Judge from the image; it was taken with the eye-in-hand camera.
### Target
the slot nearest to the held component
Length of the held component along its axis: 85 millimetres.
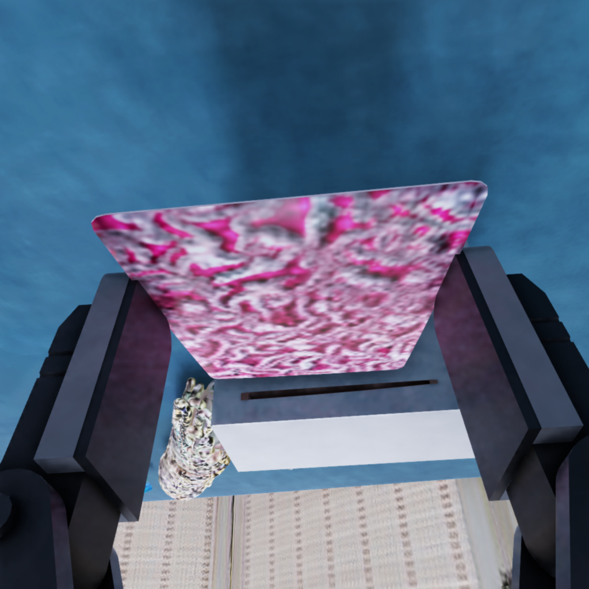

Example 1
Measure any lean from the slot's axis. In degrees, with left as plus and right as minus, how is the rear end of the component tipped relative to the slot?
-2°
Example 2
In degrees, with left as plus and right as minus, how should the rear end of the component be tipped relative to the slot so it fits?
+2°
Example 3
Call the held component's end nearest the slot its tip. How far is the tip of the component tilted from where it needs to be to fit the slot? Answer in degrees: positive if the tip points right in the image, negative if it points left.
-2°
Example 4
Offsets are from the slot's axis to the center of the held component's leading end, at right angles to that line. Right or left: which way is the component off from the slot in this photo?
It's off to the left.
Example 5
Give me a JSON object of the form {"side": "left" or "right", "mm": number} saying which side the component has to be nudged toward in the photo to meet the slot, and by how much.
{"side": "right", "mm": 9}
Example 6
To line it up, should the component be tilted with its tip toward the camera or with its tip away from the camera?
Tilt it 12° with its tip toward the camera.
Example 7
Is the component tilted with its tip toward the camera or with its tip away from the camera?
It's tilted 12° with its tip away from the camera.
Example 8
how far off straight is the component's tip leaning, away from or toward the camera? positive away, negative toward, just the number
+12°
